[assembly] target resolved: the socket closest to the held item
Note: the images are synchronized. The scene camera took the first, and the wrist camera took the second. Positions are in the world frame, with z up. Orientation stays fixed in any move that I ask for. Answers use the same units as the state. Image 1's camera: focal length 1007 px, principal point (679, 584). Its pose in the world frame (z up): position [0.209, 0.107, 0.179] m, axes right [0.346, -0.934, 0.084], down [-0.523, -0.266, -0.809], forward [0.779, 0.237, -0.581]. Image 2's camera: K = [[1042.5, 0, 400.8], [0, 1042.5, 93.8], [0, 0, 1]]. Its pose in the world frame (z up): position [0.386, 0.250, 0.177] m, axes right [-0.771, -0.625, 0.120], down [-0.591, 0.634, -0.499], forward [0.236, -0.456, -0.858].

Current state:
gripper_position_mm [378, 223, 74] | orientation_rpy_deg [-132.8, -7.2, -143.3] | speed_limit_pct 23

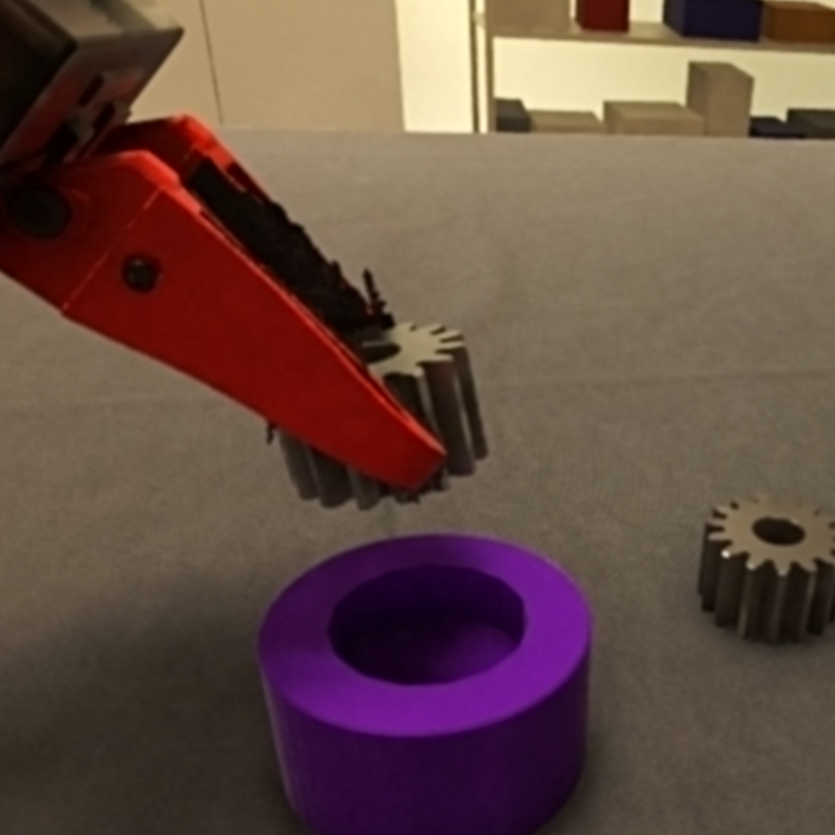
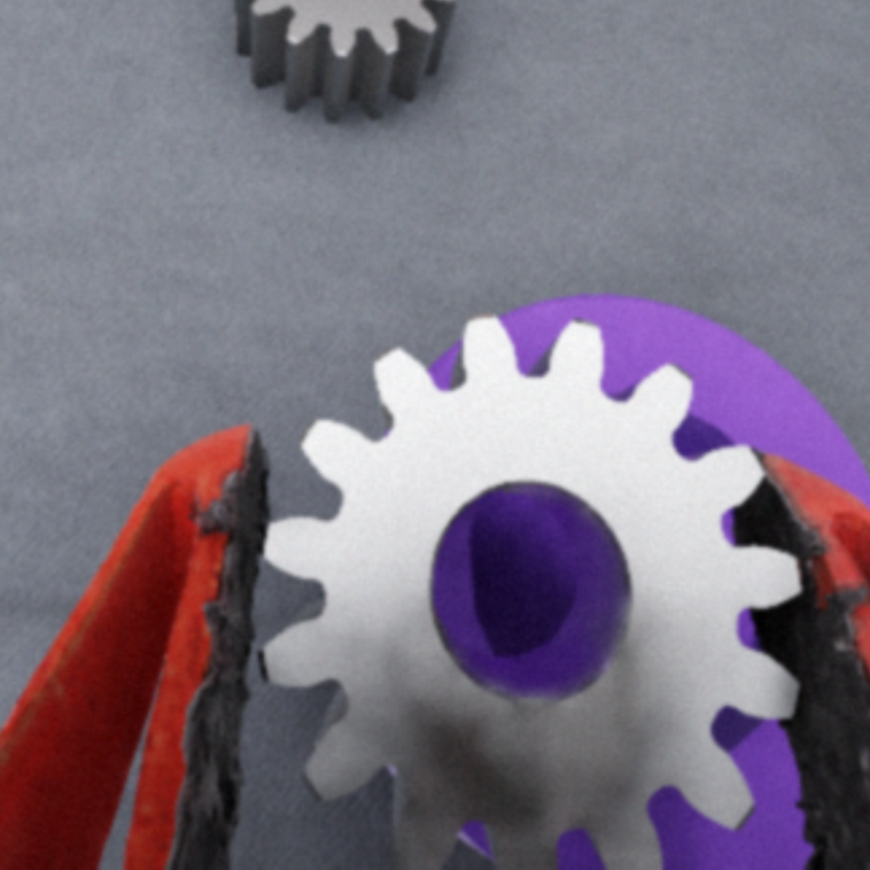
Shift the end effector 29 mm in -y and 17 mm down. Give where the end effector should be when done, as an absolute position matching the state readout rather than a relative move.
[378, 194, 57]
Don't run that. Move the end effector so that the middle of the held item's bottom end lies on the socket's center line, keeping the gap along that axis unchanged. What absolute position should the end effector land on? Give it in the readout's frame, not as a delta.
[362, 206, 74]
